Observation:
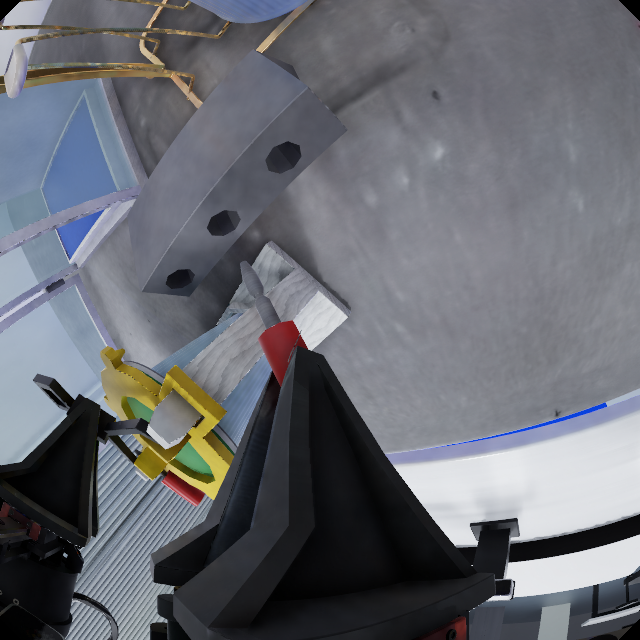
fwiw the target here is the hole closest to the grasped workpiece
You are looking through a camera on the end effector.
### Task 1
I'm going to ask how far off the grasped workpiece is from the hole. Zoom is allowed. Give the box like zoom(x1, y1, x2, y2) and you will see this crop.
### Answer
zoom(160, 150, 390, 380)
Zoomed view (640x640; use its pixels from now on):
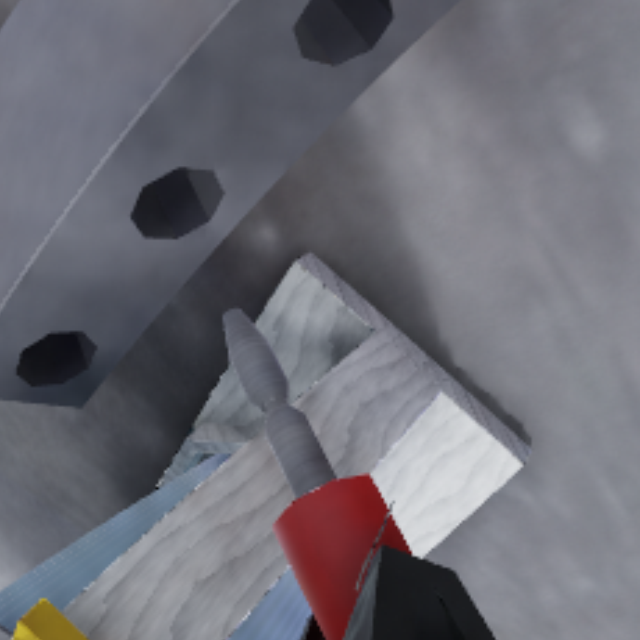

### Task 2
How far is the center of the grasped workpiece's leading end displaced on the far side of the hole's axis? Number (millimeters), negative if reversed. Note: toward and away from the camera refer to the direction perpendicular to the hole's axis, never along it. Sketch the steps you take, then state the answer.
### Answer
Leading end at [231, 312], hole at [177, 204]
Gap along the axis ≈ 26.0 mm
Pushed straight in, it lands at [175, 193]
Its miss has a component of 10.7 px to the near side
Scale that way ≈ 4.15 px/mm
Offset = 10.7 / 4.15 = 2.6 mm
=> -2.6

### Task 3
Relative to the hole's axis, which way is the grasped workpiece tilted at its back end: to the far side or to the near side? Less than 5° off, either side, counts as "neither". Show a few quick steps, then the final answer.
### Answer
Leading end at [231, 312]
30 mm back along its center line: [317, 490]
If it were straight, that would be at [317, 488]
The difference has a component of 1.5 px to the far side
At about 2.83 px/mm, that's 1.5 / 2.83 = 0.5 mm
Its back end leans asin(0.5 / 30) = 1° that way, so its leading end points to the near side
=> neither

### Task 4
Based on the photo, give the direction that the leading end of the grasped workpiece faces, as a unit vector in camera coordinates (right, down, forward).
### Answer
[-0.47, -0.83, 0.29]
